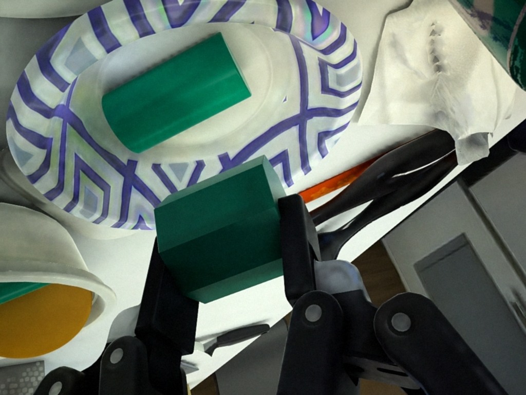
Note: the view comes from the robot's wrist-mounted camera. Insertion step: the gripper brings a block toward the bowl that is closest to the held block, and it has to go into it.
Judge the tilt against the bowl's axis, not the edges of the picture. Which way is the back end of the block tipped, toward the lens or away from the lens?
Toward the lens
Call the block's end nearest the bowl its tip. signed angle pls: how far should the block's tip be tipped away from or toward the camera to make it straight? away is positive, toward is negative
-3.5°
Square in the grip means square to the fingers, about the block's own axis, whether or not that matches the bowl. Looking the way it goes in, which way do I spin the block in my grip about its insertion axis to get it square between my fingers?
Counterclockwise
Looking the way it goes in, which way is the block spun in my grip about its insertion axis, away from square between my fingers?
Clockwise
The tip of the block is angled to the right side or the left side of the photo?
It is angled to the right side.
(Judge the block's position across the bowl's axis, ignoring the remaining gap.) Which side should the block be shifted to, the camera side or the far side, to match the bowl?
The far side, 16.1 mm.
